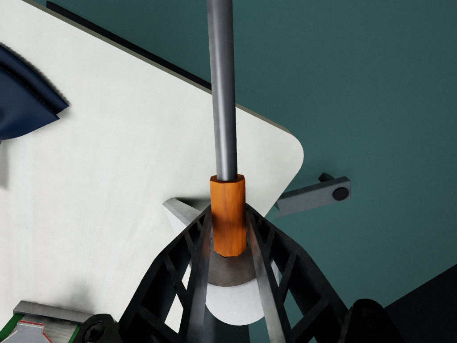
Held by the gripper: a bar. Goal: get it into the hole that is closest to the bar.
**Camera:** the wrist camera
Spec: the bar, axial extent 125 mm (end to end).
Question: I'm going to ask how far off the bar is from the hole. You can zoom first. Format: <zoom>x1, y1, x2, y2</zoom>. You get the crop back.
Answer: <zoom>120, 110, 330, 320</zoom>
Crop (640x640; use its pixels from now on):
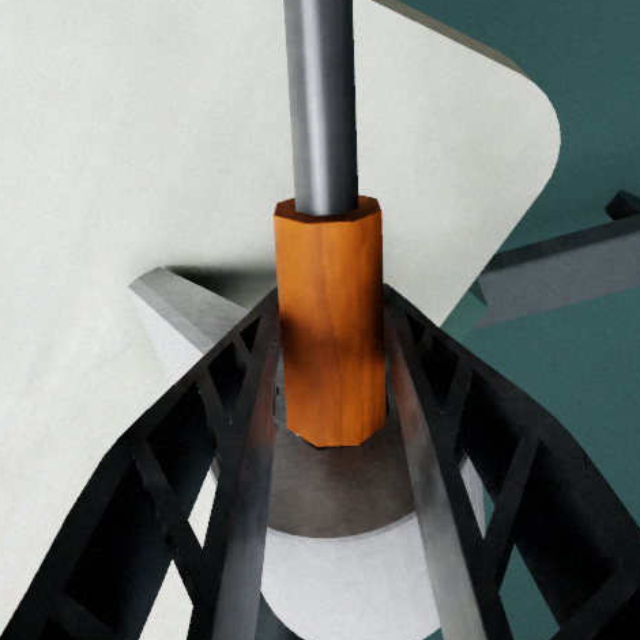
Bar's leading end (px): (336, 414)
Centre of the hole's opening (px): (337, 402)
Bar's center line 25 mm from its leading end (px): (330, 284)
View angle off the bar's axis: 54°
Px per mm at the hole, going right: 5.2
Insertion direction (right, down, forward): [0.17, 0.85, 0.49]
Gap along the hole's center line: 5 mm
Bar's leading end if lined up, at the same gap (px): (333, 386)
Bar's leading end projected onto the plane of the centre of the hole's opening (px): (340, 431)
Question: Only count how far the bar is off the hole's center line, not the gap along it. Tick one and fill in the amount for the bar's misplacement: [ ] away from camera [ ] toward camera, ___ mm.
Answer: Toward camera, 7 mm
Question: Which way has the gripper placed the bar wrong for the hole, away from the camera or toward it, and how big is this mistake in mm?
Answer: Toward the camera, 7 mm.
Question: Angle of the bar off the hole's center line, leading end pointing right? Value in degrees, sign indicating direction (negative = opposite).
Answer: -10
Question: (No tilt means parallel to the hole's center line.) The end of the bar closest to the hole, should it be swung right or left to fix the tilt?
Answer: It should be swung right.
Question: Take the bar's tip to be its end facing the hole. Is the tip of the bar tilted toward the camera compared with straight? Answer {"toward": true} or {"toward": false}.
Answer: {"toward": true}
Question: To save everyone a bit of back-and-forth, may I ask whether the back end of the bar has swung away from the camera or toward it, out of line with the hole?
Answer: Away
